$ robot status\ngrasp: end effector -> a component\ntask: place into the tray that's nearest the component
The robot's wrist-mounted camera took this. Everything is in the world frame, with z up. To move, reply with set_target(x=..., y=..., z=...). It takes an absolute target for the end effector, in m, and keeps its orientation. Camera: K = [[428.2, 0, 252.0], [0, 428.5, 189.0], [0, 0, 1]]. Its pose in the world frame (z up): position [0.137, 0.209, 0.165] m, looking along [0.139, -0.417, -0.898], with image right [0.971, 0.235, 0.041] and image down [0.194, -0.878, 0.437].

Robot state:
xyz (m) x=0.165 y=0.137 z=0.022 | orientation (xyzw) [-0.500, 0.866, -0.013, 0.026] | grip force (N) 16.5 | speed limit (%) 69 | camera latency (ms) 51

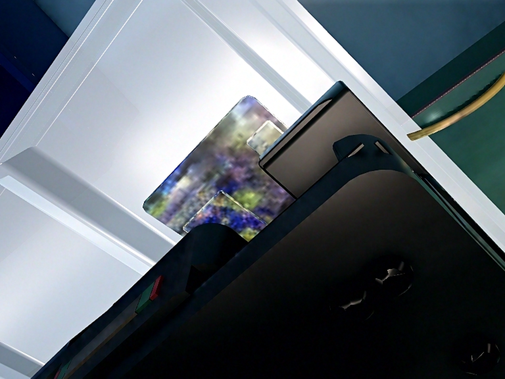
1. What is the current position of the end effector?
x=0.165 y=0.137 z=0.022
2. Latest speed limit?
69%
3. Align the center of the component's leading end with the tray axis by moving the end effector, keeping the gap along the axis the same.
set_target(x=0.167, y=0.130, z=0.022)
